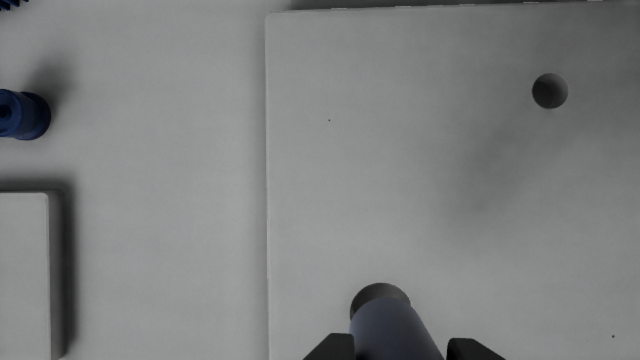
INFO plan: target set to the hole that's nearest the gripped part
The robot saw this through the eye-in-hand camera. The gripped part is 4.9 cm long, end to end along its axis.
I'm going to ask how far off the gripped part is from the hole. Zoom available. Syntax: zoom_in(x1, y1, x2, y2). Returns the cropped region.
zoom_in(290, 160, 490, 360)
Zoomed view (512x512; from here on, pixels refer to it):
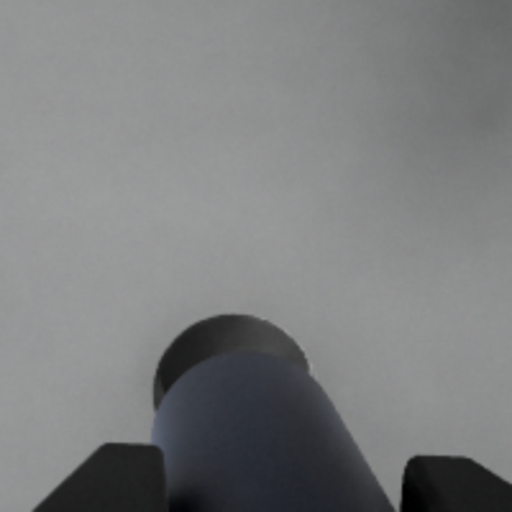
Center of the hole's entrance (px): (235, 395)
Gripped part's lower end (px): (246, 445)
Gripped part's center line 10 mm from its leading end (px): (256, 476)
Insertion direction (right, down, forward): [0.09, -0.02, 1.00]

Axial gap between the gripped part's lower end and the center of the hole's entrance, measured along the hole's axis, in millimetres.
Can't tell exactly when looking along the axis: probably 21 to 40 mm. A look from the side would help.
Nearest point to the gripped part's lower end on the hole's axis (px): (239, 488)

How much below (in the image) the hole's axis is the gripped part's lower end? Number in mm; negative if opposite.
-3.6

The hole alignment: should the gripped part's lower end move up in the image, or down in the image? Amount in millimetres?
3.6 mm down

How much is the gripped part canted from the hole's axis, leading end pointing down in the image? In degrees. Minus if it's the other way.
1
